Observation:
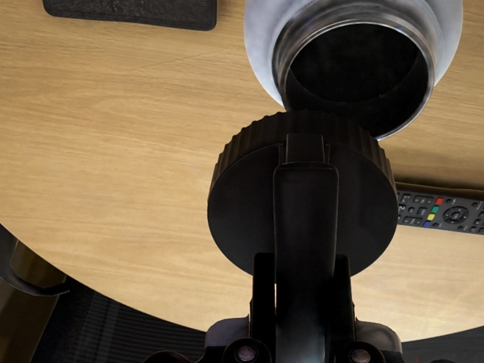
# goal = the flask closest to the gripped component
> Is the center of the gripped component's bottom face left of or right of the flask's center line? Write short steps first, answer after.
Leading end at [301, 187], flask at [356, 87]
Gap along the axis ≈ 27.5 mm
Pushed straight on, it lands at [301, 139]
Its miss has a component of 57.3 px left
Scale that way ≈ 2.55 px/mm
Offset = 57.3 / 2.55 = 22.5 mm
Answer: Left

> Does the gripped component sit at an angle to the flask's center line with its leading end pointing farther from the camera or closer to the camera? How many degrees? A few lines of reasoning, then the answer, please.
Leading end at [301, 187]
50 mm back along its center line: [301, 281]
If it were straight, that would be at [302, 296]
The difference has a component of 13.9 px closer to the camera
At about 1.78 px/mm, that's 13.9 / 1.78 = 7.8 mm
Its tail end leans asin(7.8 / 50) = 9° that way, so its leading end points farther from the camera
Answer: Farther, 9 degrees

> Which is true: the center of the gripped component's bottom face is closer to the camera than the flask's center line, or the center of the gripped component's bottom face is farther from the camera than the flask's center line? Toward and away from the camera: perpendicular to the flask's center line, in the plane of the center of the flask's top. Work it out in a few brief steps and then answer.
Leading end at [301, 187], flask at [356, 87]
Gap along the axis ≈ 27.5 mm
Pushed straight on, it lands at [301, 139]
Its miss has a component of 47.8 px farther from the camera
Scale that way ≈ 2.0 px/mm
Offset = 47.8 / 2.0 = 23.9 mm
Answer: Farther

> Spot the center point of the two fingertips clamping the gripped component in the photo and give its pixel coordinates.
[300, 275]

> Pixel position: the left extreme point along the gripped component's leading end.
[213, 192]

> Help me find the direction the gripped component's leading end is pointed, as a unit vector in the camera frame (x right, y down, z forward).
[0.07, -0.64, 0.76]

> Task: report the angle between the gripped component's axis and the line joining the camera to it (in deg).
37 degrees

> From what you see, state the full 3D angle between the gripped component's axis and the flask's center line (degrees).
9 degrees
